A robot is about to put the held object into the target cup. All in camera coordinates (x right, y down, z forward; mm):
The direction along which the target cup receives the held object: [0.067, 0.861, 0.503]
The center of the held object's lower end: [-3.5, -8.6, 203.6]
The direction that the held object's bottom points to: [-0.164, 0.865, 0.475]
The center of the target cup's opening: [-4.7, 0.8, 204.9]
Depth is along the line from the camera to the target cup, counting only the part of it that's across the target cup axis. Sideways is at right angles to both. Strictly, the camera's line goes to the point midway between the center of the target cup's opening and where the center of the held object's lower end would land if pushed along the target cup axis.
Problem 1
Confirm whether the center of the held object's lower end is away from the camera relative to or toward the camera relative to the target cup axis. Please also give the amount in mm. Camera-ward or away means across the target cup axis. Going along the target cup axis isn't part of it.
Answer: Away, 4 mm
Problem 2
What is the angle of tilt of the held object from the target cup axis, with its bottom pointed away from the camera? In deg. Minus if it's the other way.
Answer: -1
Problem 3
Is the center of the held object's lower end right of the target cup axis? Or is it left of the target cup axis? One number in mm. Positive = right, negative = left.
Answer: 2
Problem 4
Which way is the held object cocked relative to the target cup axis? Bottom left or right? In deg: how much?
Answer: Left, 13°
